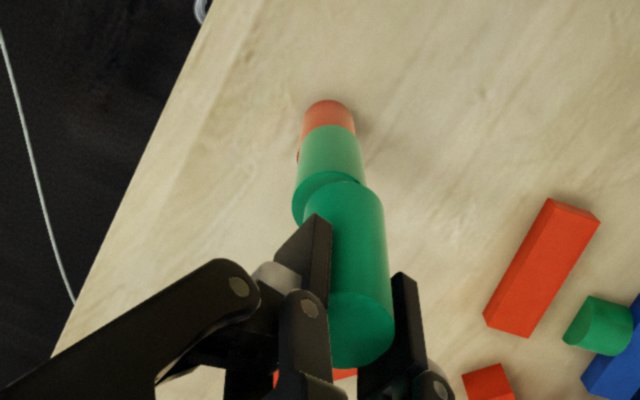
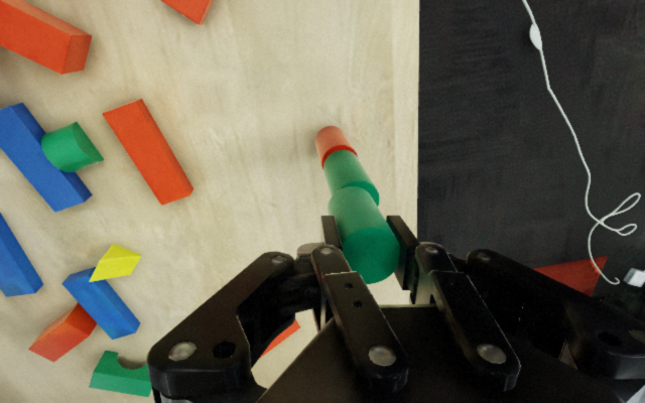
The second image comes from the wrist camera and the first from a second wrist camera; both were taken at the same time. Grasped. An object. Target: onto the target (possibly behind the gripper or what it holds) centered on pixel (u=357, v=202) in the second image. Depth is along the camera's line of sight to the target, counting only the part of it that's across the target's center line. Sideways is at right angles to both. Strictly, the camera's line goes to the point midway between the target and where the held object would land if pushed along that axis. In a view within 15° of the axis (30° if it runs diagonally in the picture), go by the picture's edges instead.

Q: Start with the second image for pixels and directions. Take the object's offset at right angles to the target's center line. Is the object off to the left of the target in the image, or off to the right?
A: It's off to the left.

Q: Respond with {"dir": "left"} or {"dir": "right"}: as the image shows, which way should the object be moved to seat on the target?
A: {"dir": "right"}

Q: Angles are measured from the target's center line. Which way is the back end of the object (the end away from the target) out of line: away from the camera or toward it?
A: Toward it

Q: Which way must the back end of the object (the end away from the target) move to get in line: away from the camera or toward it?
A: Away from the camera

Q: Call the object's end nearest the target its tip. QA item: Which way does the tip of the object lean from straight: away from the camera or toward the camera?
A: The tip leans 7° away from the camera.
